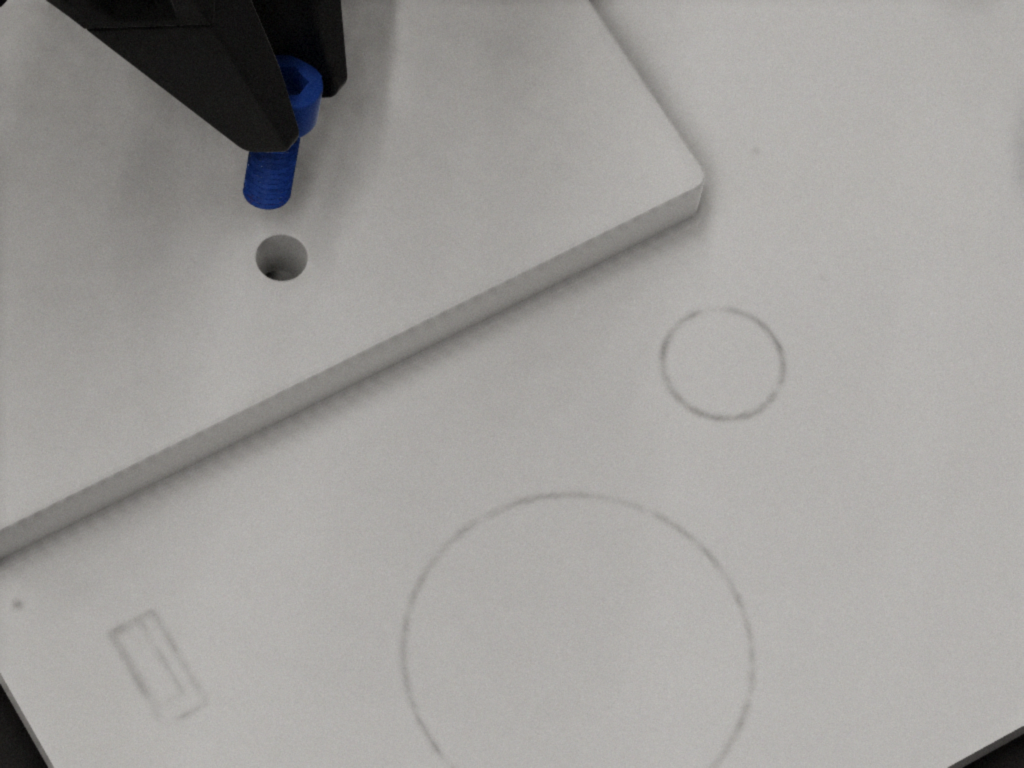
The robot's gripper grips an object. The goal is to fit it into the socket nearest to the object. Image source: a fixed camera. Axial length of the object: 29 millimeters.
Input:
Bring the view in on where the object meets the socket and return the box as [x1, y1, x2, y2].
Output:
[160, 80, 380, 300]
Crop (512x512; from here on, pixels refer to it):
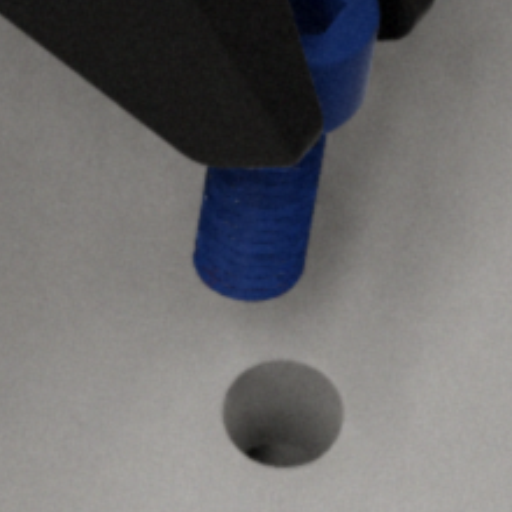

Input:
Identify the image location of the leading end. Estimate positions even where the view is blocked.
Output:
(248, 265)

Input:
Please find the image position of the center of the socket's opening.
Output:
(283, 412)

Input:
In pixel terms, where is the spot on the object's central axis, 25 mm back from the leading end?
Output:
(286, 34)

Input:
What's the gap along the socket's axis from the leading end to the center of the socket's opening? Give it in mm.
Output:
10 mm

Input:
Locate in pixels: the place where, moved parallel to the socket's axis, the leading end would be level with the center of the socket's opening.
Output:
(244, 326)

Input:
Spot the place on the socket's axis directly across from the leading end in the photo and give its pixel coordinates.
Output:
(287, 352)

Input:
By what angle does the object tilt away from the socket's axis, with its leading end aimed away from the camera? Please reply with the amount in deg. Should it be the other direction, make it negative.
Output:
-15

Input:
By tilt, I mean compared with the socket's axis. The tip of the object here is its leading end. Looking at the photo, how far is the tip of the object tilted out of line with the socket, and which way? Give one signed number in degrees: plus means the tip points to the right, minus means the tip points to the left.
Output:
-4°

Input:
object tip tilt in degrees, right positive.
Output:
-4

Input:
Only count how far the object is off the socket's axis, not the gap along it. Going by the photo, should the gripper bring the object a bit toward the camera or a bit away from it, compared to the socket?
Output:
A bit toward the camera, 7 mm.

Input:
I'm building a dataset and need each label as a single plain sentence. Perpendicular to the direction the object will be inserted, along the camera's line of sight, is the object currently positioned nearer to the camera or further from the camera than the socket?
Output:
It is positioned further from the camera.
